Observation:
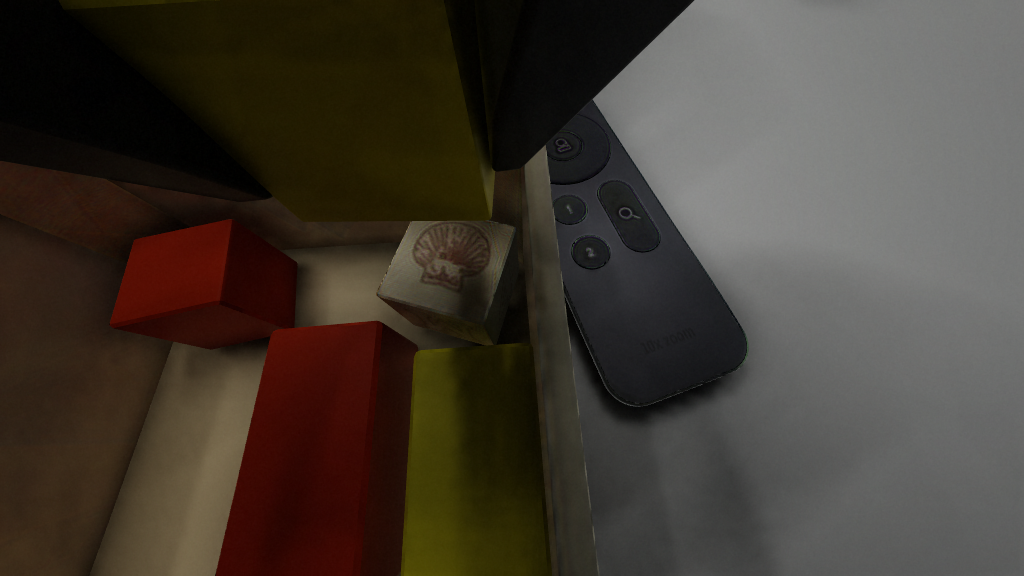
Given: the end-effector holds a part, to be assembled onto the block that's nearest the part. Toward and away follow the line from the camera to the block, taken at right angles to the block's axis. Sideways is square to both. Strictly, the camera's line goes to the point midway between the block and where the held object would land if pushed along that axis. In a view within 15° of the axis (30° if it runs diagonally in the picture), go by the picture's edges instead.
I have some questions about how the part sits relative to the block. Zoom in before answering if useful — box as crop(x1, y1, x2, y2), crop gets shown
crop(160, 0, 630, 470)
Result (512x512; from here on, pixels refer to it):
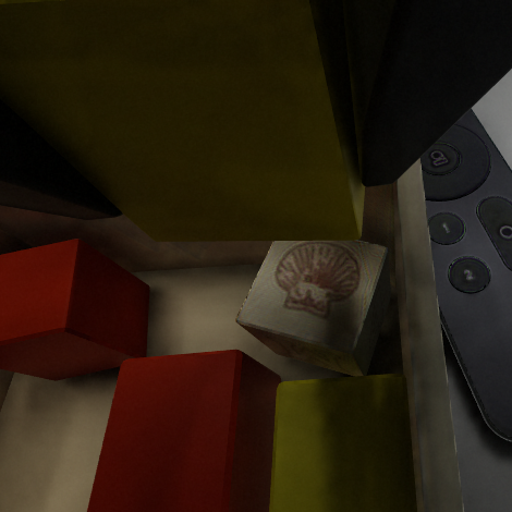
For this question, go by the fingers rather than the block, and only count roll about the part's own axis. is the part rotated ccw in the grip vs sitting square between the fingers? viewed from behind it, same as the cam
no
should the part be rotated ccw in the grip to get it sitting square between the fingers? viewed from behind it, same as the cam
yes
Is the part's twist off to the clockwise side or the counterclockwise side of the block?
counterclockwise
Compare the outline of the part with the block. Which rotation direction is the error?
Counterclockwise
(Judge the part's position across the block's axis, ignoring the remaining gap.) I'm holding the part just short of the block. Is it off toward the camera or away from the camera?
It's off away from the camera.
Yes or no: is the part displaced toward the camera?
No
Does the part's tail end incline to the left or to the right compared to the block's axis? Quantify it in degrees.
0 degrees
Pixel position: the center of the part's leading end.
[272, 163]
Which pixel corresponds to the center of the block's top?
[313, 282]
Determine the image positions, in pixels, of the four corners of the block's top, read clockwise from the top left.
[280, 221], [389, 245], [353, 354], [232, 321]
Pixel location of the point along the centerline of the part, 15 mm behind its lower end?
[224, 56]
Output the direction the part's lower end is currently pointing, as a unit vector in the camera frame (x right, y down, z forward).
[0.06, 0.39, 0.92]
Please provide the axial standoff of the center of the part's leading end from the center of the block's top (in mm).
33.7 mm
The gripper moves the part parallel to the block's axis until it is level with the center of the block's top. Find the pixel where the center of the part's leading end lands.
[321, 272]
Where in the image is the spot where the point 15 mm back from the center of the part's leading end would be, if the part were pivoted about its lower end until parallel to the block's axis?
[226, 57]
